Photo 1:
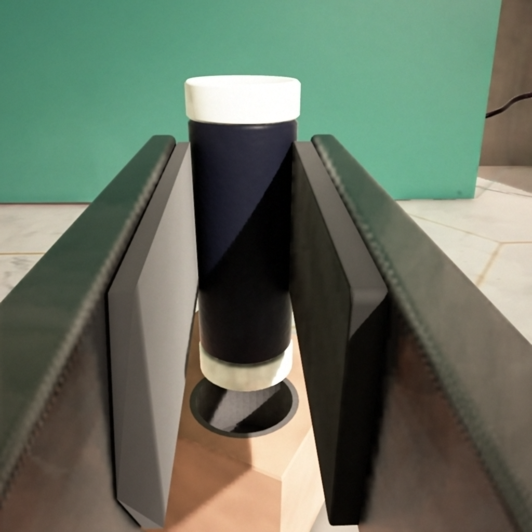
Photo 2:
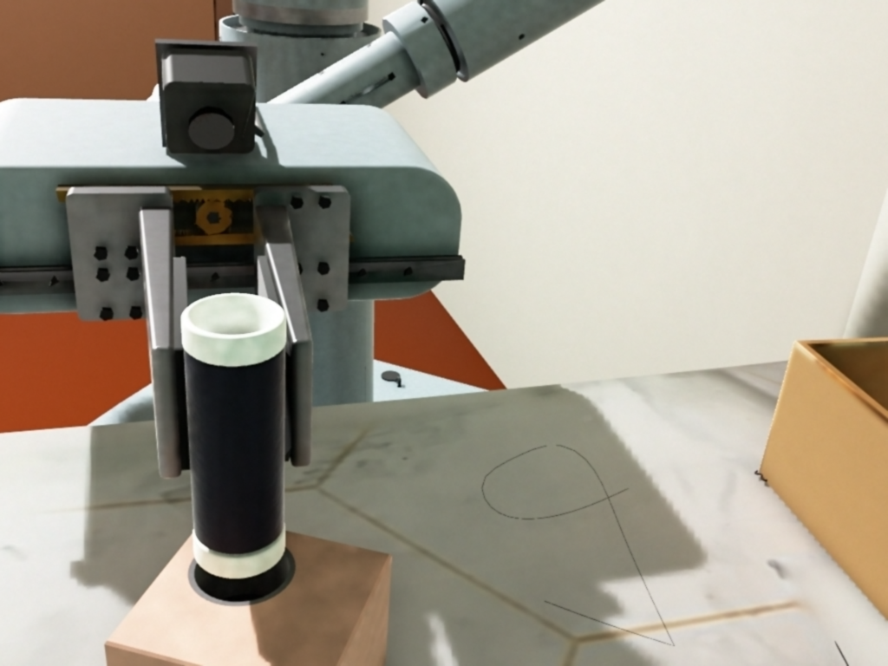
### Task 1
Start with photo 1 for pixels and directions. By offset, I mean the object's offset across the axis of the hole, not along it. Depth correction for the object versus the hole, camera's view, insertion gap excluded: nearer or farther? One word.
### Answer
nearer
